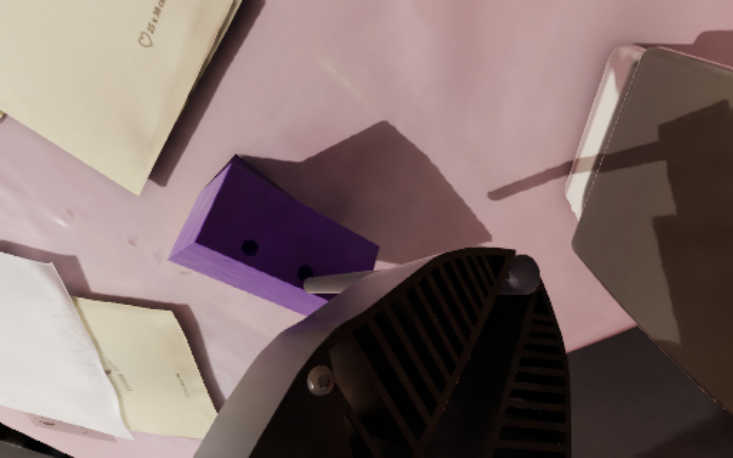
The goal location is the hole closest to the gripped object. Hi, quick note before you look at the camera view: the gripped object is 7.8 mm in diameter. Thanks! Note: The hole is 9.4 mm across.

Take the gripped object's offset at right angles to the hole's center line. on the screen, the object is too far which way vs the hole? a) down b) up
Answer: a
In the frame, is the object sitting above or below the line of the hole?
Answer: Below
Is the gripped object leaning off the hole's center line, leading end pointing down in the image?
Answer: No
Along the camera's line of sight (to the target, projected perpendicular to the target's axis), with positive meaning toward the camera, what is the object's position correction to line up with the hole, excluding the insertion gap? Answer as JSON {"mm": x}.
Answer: {"mm": -5.8}
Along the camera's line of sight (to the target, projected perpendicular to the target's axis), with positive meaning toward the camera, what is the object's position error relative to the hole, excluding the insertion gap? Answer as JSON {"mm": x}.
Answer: {"mm": 5.8}
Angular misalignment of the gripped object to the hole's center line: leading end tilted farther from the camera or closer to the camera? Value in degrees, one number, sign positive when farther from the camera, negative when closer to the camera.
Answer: +12
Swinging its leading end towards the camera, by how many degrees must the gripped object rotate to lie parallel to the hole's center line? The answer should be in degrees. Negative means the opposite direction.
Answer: +12
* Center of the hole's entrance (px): (305, 273)
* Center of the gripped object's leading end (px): (310, 285)
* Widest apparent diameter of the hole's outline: 18 px
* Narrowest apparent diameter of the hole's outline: 16 px
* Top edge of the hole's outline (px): (303, 264)
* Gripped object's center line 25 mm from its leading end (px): (327, 284)
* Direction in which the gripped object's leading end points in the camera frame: [-0.42, 0.14, 0.90]
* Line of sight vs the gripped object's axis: 17°
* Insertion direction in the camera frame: [-0.60, 0.20, 0.78]
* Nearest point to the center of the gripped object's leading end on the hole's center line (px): (317, 270)
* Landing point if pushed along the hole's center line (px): (298, 287)
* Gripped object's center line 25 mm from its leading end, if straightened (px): (337, 280)
